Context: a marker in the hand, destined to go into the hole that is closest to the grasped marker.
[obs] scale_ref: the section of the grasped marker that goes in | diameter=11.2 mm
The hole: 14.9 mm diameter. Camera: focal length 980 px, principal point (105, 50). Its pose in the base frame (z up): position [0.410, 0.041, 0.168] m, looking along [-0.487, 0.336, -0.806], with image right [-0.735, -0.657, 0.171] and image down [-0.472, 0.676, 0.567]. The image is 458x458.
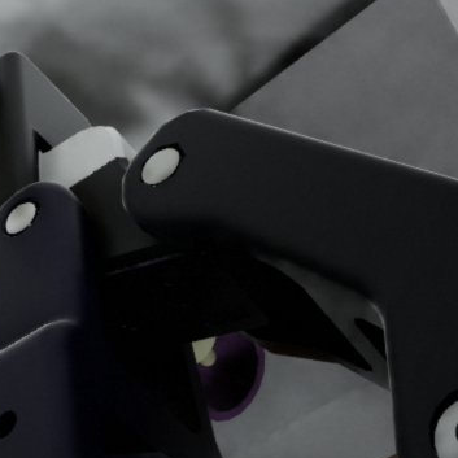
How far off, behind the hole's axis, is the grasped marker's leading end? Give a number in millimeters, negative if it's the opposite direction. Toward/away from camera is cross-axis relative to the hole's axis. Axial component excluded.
3.1
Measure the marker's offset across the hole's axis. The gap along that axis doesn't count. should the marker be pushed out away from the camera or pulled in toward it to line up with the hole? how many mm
pulled in toward the camera, 3.1 mm
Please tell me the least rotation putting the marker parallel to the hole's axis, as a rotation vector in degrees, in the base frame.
[0, -5, 14]
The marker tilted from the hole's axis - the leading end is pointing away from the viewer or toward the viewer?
Away
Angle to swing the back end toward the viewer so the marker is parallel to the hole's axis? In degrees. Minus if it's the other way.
-4.6
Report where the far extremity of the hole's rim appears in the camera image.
(201, 358)
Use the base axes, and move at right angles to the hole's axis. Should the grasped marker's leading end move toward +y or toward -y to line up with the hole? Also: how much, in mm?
-y, 1.7 mm
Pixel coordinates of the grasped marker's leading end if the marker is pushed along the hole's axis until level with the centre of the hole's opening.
(216, 363)
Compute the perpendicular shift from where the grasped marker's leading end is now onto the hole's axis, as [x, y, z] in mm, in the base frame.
[0.0, -1.7, 2.7]
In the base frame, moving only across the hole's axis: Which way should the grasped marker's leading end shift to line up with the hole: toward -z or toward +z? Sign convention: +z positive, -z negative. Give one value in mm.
2.7
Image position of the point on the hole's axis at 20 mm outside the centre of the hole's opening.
(149, 334)
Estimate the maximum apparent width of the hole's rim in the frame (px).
83 px
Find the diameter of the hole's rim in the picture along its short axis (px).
57 px
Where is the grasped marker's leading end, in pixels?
(211, 361)
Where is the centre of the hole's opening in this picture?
(226, 370)
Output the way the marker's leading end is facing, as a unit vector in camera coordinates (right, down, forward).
[0.57, 0.66, 0.48]
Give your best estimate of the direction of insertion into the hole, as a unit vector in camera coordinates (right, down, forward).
[0.73, 0.47, 0.49]
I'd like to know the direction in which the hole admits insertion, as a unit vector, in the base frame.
[-1.00, 0.00, 0.00]
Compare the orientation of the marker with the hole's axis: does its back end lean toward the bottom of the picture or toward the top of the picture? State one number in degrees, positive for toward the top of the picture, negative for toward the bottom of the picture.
13.8
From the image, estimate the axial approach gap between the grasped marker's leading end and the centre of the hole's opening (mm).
1.3 mm
